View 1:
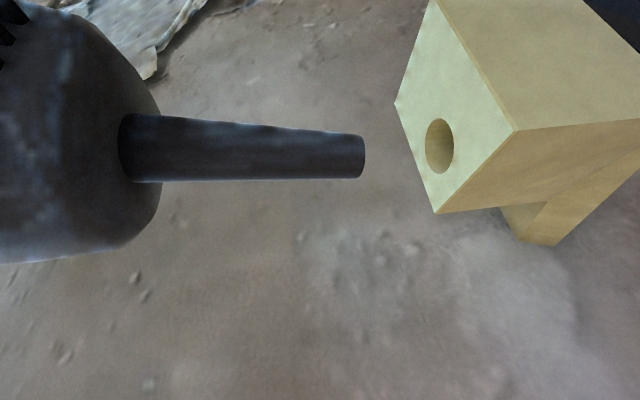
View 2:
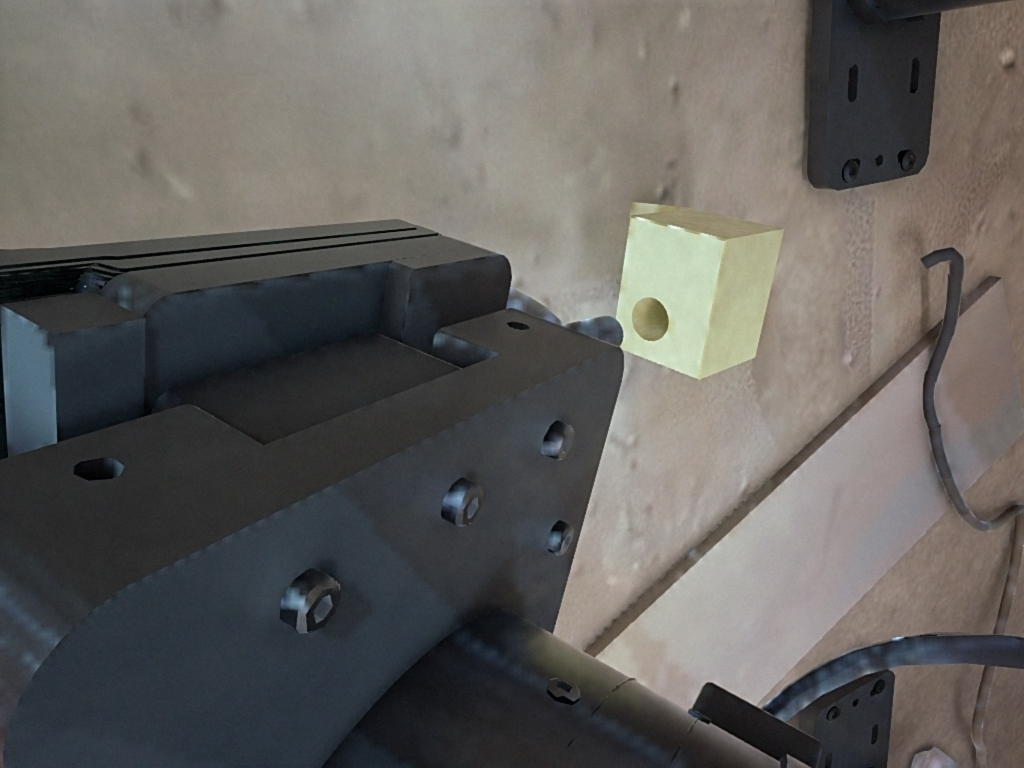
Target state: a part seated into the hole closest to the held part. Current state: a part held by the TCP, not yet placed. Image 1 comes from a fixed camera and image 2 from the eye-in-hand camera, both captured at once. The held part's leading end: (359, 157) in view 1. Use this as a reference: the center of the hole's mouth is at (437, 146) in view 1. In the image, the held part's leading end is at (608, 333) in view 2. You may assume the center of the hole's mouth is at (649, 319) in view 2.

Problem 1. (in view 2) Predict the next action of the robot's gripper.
Tilt the part's tail end 9° to the far side, pivoting on its leading end. Shift the part 0.7 mm toward the top of the picture. Then slide it straight in.
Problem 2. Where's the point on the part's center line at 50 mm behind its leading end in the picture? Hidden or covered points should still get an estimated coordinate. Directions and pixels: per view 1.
(155, 149)
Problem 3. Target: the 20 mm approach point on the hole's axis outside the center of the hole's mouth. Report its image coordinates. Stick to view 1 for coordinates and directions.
(367, 154)
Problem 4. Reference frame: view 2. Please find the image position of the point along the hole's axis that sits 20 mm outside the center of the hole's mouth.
(613, 329)
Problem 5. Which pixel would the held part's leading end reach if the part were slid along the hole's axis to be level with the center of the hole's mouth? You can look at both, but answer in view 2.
(649, 321)
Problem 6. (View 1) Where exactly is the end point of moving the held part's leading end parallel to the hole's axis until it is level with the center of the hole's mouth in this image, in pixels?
(438, 148)
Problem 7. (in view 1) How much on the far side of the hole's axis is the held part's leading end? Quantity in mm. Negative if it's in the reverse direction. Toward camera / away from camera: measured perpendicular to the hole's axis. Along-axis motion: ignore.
-0.5
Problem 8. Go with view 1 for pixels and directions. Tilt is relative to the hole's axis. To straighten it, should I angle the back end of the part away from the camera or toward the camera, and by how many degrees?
Away from the camera, 5 degrees
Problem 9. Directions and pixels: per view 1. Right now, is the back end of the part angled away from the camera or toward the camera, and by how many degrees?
Toward the camera, 5 degrees
